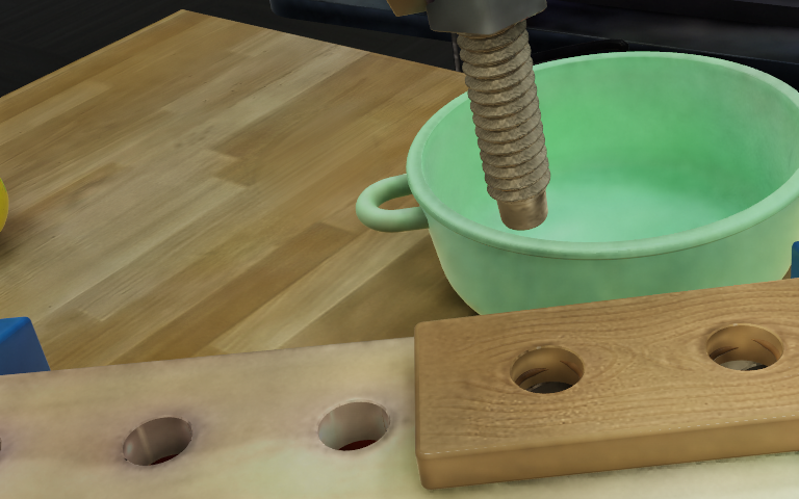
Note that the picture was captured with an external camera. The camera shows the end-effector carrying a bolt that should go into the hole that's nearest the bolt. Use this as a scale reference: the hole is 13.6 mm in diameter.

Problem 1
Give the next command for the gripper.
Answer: Swing the bolt's rear end 3 degrees right and 4 degrees away from the camera, pivoting on its bottom. Shift the bolt 1.1 mm right and 5.2 mm toward the camera. Then push it straight in.
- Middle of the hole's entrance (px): [547, 369]
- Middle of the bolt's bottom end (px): [525, 218]
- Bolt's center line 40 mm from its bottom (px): [487, 16]
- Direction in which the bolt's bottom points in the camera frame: [0.21, 0.78, 0.59]
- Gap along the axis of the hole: 30.5 mm
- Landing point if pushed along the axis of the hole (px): [539, 352]
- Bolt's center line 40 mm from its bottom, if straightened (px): [502, 5]
